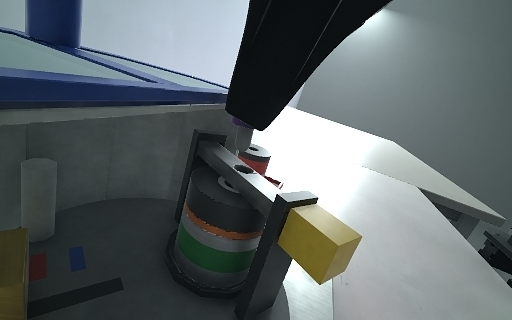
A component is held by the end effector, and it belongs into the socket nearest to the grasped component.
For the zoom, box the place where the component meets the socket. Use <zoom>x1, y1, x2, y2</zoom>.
<zoom>180, 100, 280, 200</zoom>
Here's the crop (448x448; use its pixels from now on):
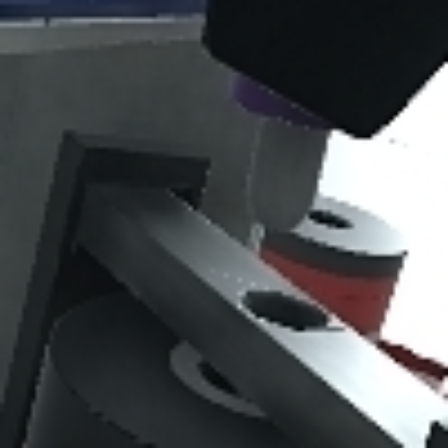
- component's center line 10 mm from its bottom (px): (291, 145)
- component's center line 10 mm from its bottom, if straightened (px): (296, 147)
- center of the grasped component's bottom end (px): (274, 224)
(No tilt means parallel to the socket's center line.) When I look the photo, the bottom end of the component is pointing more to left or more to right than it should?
right
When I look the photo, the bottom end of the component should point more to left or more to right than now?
left
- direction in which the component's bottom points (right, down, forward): [-0.22, 0.93, 0.30]
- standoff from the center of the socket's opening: 10.3 mm
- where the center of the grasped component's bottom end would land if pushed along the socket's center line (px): (252, 299)
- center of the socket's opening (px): (284, 309)
